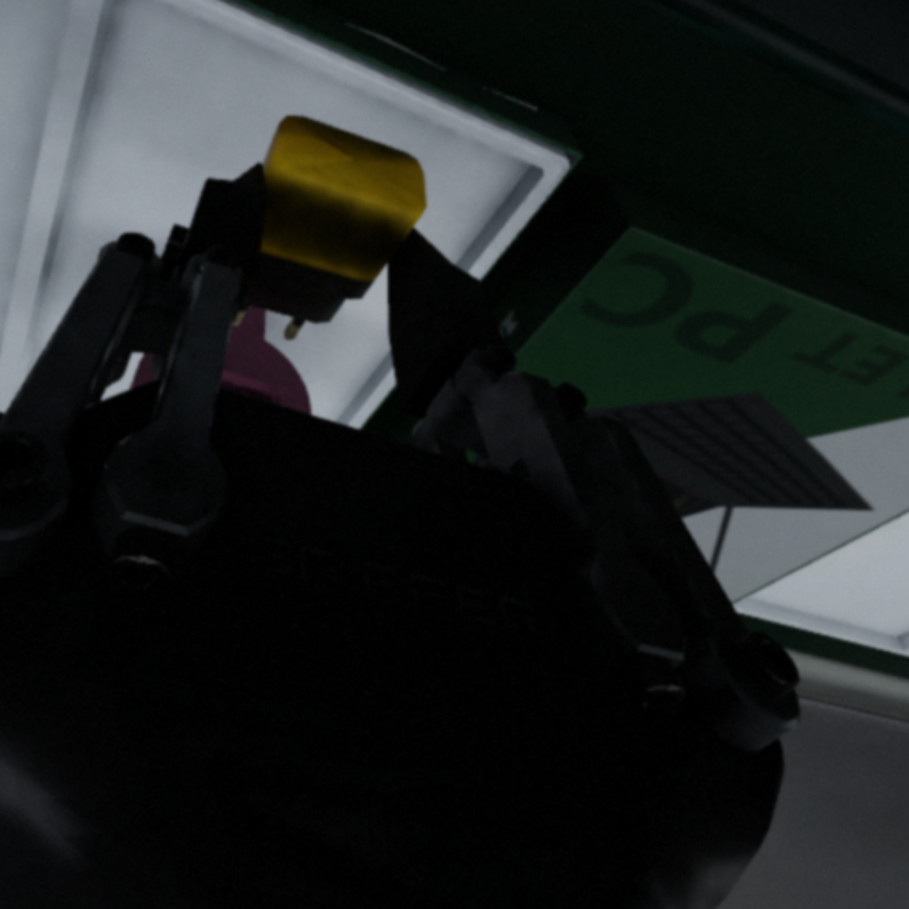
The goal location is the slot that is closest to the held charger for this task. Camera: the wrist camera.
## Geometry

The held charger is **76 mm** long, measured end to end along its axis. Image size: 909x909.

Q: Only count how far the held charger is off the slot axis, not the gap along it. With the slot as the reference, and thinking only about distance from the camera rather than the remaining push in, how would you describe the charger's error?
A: Further from the camera than the target
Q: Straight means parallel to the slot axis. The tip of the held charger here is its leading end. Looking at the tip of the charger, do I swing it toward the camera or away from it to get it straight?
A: Toward
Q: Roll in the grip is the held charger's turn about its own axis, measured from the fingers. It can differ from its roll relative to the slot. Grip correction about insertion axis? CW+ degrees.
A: +3°
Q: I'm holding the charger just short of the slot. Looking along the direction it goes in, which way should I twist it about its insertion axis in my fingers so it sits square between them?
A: Clockwise
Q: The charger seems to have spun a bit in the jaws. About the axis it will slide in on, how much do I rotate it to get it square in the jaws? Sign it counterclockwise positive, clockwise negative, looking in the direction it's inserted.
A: -3°
